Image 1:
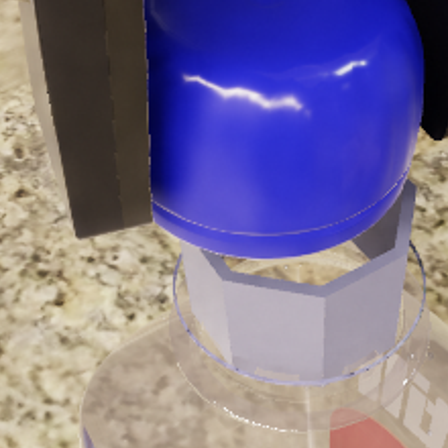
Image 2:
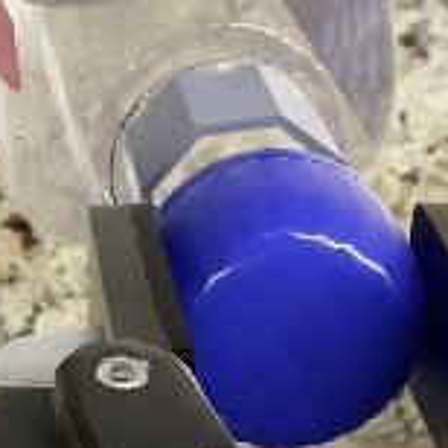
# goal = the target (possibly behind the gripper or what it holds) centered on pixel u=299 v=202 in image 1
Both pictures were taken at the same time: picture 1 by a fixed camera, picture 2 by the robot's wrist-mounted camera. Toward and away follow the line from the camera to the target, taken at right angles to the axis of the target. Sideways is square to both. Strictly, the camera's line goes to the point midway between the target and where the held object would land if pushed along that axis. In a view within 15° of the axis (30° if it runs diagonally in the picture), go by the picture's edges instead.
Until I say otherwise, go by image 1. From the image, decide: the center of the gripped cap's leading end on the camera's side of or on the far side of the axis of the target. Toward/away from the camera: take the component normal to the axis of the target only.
Far side

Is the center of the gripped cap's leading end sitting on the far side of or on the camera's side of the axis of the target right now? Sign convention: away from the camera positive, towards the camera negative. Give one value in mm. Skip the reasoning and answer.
4

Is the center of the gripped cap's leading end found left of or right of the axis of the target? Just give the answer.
Left

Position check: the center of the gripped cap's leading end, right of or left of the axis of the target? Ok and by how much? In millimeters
4 mm left

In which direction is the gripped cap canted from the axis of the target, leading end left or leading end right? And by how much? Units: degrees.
2° left

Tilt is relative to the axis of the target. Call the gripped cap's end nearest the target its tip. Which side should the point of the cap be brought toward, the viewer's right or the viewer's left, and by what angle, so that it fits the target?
The viewer's right, 2°

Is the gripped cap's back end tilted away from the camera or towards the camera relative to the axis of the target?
Towards
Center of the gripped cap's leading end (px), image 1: [264, 157]
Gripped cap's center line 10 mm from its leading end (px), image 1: [265, 84]
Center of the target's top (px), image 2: [245, 213]
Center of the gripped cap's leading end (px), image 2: [262, 262]
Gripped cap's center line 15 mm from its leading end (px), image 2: [287, 324]
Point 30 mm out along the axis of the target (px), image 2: [298, 349]
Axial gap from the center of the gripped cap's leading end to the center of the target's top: 3 mm
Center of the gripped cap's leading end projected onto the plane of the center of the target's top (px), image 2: [257, 249]
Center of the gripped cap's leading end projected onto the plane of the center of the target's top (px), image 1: [265, 179]
